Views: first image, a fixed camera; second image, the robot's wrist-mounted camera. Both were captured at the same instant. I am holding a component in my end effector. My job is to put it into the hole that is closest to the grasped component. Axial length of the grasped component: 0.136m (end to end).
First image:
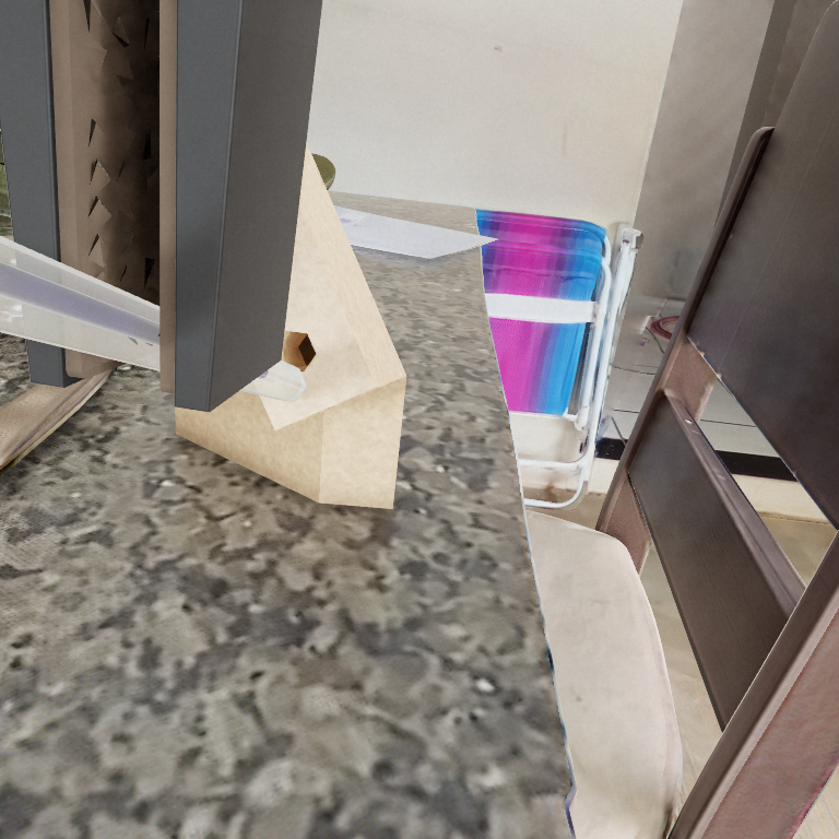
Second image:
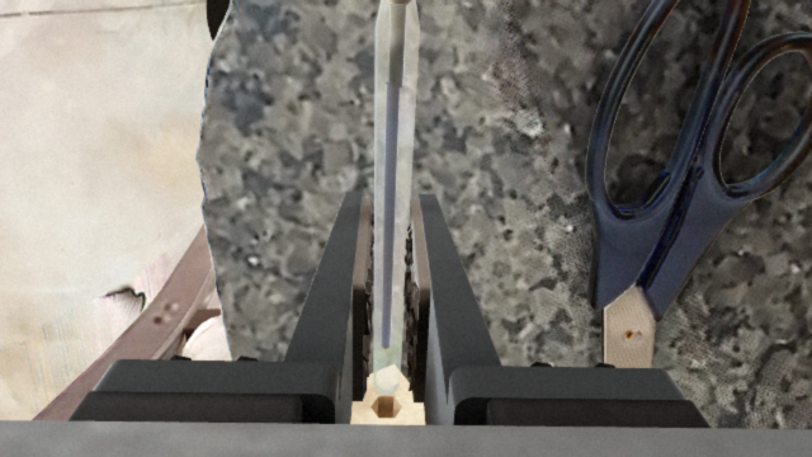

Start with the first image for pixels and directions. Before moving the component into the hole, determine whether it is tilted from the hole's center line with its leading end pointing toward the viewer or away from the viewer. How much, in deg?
Away, 4°
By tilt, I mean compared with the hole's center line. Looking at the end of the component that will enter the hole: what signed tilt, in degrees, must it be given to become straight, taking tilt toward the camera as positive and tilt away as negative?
4°
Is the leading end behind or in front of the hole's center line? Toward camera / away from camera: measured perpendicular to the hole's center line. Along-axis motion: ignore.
Behind
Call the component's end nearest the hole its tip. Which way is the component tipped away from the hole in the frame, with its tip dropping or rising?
dropping
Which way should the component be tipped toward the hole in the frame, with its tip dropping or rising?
rising
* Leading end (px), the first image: x=288, y=384
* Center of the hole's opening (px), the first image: x=294, y=351
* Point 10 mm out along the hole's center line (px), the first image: x=279, y=352
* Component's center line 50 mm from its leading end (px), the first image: x=194, y=352
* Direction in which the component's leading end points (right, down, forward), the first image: [0.08, 0.04, 1.00]
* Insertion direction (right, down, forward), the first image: [0.13, -0.12, 0.99]
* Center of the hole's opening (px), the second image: x=386, y=407
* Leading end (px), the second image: x=386, y=384
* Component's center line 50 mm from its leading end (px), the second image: x=389, y=272
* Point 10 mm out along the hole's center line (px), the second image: x=387, y=383
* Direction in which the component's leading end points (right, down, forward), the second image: [-0.04, 0.73, 0.68]
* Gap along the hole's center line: 2.2 mm
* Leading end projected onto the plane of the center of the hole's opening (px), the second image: x=386, y=389
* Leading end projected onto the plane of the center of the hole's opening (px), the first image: x=291, y=383
